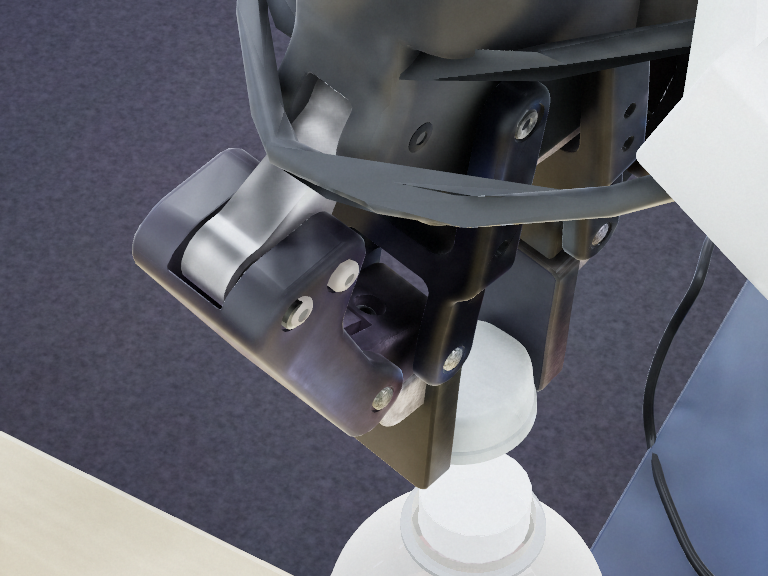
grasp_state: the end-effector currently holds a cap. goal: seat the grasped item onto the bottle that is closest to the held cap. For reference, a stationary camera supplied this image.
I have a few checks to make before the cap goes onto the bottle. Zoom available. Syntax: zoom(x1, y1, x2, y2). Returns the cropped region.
zoom(340, 270, 610, 540)
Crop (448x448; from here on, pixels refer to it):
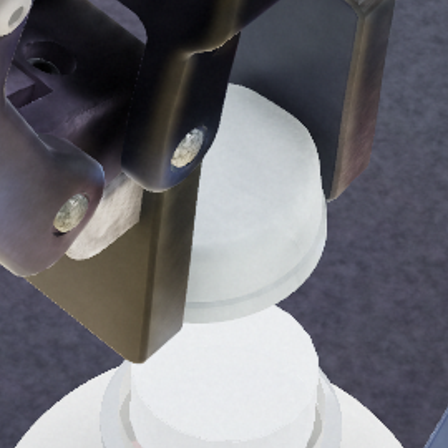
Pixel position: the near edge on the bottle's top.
[220, 441]
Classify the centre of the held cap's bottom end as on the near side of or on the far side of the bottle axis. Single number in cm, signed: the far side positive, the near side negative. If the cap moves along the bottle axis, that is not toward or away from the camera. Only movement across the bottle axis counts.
0.17
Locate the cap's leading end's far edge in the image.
[210, 140]
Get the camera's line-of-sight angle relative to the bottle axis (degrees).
37°
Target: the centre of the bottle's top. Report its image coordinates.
[224, 364]
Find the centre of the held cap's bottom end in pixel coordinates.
[203, 230]
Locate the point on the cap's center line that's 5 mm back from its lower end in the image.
[201, 201]
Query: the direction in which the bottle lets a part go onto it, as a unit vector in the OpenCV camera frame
[-0.01, 0.67, 0.74]
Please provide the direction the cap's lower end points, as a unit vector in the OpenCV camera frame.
[0.07, 0.70, 0.71]
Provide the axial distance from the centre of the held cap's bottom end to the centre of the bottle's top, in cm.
2.26 cm
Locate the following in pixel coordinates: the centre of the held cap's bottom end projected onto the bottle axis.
[233, 244]
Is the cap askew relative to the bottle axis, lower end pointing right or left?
right
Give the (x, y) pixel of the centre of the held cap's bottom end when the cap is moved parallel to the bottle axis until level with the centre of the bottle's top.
[196, 351]
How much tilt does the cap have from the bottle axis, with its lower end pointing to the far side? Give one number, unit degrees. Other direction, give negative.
-2
